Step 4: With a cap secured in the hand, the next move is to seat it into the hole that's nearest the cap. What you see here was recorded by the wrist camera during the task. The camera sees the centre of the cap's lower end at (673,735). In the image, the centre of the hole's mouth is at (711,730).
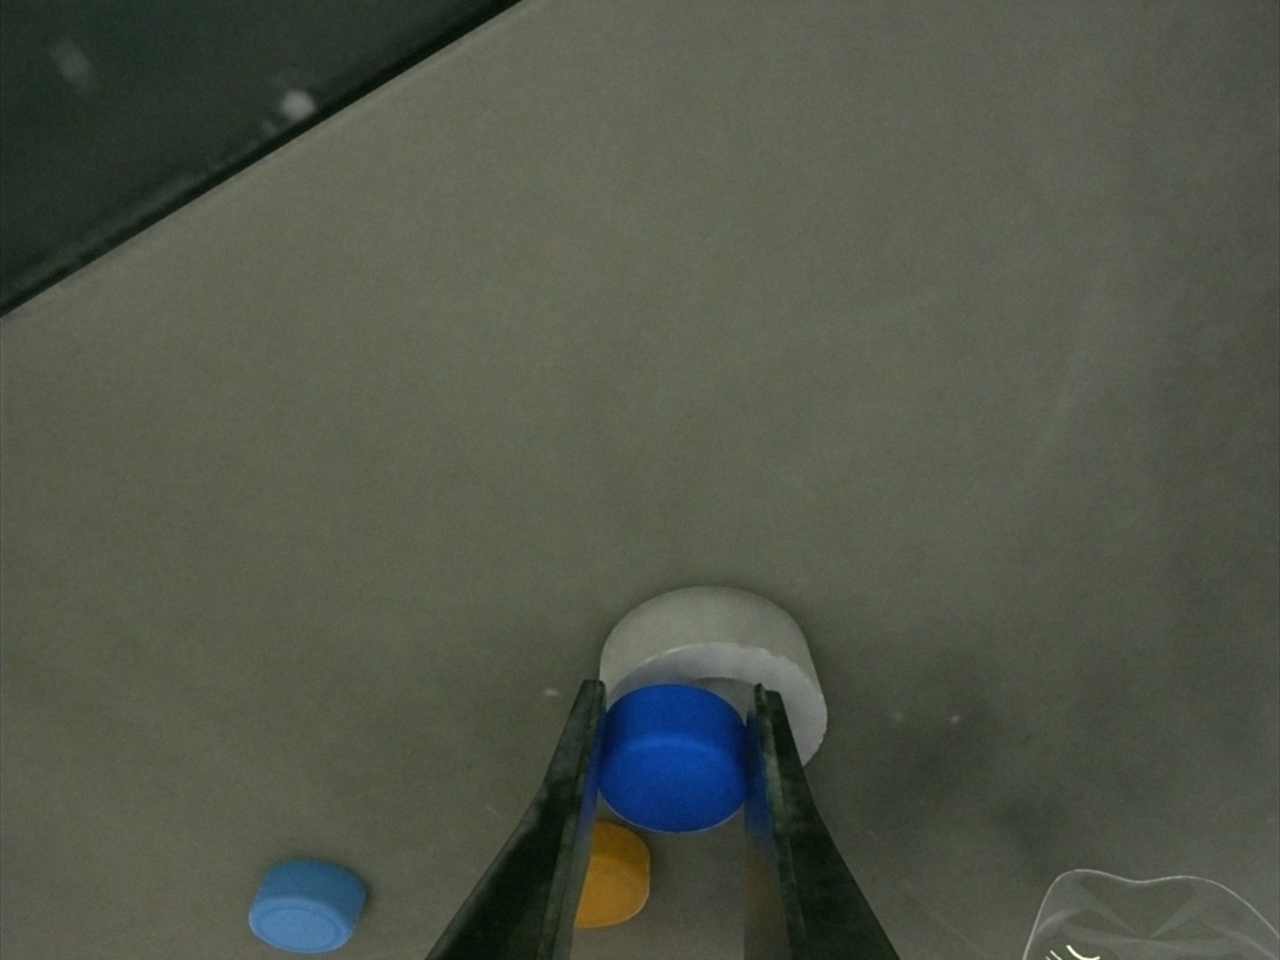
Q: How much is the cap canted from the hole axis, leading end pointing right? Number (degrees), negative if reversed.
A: 4

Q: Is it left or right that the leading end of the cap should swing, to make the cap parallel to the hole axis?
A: Left

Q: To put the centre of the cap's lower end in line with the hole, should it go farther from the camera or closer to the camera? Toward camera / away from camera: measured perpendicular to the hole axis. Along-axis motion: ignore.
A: Farther

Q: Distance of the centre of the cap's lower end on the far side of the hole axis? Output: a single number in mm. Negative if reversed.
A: -11.8

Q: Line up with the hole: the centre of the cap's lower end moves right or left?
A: Right

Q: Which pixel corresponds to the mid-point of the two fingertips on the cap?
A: (673,732)

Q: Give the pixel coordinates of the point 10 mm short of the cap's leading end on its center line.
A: (672,776)

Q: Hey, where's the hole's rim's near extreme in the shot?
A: (707,677)

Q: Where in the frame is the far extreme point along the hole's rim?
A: (714,778)

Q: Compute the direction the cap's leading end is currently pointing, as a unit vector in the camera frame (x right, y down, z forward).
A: [0.07, -0.50, 0.86]

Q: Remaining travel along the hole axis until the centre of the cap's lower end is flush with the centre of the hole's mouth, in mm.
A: 10.4 mm

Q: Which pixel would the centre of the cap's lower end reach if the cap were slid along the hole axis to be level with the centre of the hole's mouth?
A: (671,697)
